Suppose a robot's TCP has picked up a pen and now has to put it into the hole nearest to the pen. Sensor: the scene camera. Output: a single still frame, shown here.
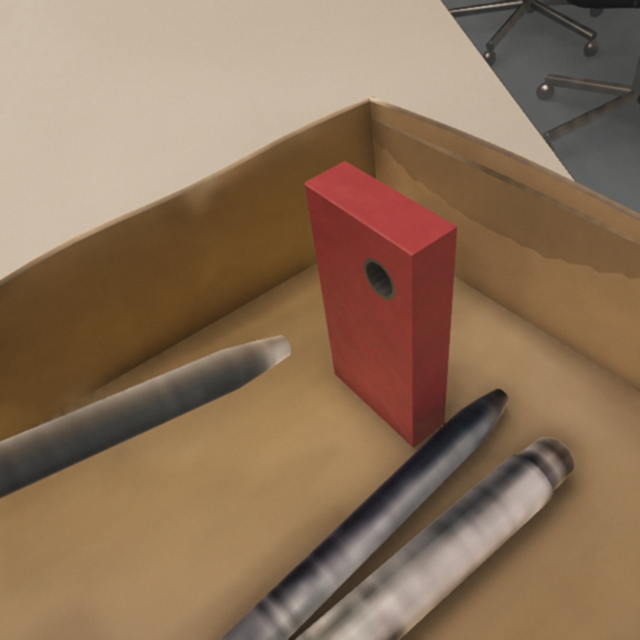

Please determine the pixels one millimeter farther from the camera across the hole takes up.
1.6
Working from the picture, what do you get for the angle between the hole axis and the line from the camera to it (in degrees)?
63
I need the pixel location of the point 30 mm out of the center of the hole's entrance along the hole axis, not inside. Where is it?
[294, 333]
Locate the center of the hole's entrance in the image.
[379, 279]
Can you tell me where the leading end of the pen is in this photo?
[284, 345]
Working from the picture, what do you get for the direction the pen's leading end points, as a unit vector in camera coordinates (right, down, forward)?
[0.80, -0.34, 0.50]
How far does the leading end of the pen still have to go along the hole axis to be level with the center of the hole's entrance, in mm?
33 mm
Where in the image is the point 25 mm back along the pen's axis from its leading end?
[200, 382]
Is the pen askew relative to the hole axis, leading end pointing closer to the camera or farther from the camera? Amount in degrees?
10° farther
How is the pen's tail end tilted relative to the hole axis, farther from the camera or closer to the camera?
Closer
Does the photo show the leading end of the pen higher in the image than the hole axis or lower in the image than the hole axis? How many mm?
1 mm lower
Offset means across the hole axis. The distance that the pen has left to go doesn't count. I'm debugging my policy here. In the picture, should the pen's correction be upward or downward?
Upward
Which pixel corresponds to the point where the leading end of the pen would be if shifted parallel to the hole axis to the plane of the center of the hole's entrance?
[378, 284]
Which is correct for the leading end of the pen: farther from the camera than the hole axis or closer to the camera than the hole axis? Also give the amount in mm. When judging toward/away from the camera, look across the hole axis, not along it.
2 mm farther
